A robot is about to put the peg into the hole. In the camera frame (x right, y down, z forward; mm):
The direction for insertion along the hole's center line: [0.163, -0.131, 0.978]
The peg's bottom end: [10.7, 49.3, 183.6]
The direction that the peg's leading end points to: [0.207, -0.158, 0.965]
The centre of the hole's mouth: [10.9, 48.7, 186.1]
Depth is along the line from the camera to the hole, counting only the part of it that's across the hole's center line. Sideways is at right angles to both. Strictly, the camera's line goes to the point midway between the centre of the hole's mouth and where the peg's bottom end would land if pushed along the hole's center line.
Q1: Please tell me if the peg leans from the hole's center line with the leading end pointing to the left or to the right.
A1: right
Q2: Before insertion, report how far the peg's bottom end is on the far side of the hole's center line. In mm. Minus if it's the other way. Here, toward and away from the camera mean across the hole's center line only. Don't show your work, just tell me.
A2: 0
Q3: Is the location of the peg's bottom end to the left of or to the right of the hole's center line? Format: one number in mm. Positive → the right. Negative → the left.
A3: 0
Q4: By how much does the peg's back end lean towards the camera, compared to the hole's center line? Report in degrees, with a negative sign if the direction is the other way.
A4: -2
